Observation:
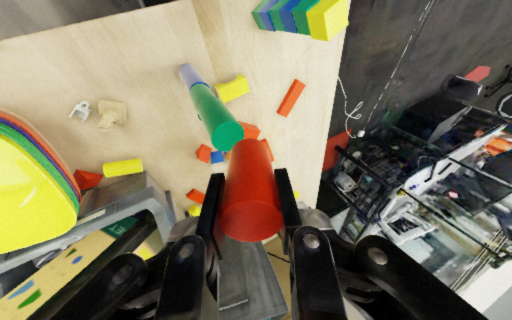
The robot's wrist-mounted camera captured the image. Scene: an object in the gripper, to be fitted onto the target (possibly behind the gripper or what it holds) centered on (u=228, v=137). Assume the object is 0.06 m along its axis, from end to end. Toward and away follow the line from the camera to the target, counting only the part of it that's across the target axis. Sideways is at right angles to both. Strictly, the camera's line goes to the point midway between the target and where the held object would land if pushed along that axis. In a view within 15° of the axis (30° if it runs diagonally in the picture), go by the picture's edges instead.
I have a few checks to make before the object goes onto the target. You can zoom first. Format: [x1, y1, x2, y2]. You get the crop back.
[160, 80, 350, 270]
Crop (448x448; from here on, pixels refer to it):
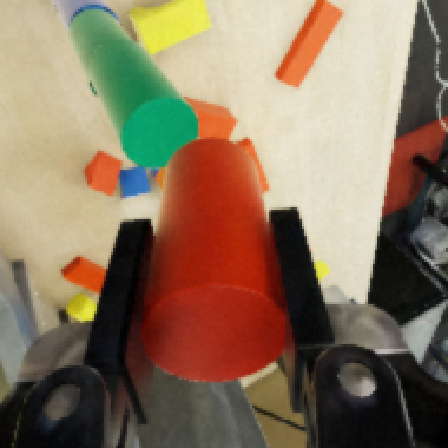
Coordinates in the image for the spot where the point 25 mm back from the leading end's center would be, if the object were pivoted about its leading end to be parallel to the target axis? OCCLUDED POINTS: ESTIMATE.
[247, 231]
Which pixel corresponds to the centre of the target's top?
[161, 135]
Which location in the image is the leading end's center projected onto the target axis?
[191, 183]
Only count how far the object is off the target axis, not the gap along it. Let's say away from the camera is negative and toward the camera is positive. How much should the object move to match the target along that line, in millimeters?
+3 mm
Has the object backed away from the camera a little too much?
Yes
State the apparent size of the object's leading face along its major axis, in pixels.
93
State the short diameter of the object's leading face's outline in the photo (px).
79
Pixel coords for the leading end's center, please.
[211, 178]
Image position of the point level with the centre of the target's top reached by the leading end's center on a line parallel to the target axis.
[179, 132]
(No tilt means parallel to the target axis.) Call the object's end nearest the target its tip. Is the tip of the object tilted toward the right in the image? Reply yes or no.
yes
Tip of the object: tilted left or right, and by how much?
Right by 17°
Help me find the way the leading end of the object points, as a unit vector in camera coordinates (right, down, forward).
[-0.04, -0.55, 0.84]
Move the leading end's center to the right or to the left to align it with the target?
left
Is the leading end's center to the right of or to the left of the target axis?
right
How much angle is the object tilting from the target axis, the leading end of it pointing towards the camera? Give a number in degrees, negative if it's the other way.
-17
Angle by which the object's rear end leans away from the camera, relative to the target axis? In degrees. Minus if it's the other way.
-17
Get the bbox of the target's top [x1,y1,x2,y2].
[121, 97, 199, 169]
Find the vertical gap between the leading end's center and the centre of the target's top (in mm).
29
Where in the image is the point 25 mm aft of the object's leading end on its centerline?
[212, 228]
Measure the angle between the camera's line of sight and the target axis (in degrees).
36
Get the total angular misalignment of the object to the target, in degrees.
24
